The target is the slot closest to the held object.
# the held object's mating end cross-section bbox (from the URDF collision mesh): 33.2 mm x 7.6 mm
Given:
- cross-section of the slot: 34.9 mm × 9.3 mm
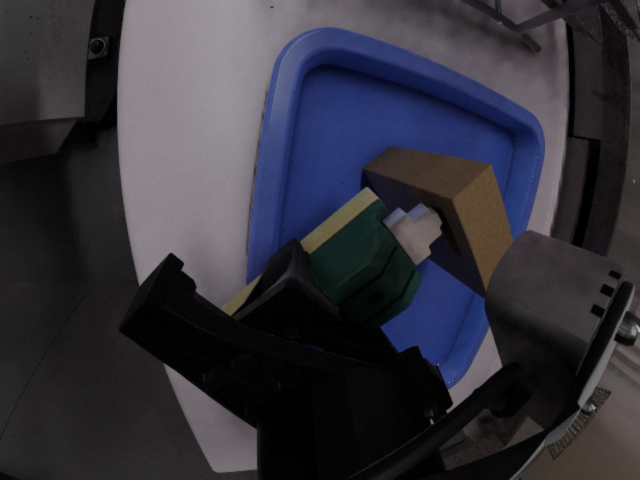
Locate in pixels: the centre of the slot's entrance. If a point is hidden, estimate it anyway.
(448, 231)
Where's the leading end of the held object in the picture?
(436, 214)
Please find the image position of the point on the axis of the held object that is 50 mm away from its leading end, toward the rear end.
(359, 276)
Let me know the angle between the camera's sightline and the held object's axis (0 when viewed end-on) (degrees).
79.0°
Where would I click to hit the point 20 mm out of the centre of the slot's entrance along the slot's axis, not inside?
(421, 255)
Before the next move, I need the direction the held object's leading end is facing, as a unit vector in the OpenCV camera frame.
[0.76, -0.62, -0.17]
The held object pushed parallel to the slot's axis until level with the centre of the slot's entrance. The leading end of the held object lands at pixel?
(440, 211)
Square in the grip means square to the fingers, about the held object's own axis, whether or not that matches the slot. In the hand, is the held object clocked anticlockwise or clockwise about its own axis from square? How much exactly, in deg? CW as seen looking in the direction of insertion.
clockwise, 5.0°
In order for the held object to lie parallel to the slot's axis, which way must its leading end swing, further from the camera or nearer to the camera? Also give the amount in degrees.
further, 9.6°
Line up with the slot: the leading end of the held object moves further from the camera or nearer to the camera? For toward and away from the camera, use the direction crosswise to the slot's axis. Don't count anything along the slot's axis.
further
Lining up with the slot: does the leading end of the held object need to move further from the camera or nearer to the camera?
further
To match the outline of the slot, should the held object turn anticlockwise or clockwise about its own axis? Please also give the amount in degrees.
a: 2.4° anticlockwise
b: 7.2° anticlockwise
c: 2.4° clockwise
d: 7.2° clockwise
b
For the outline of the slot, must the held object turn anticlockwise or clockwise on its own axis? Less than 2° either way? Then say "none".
anticlockwise
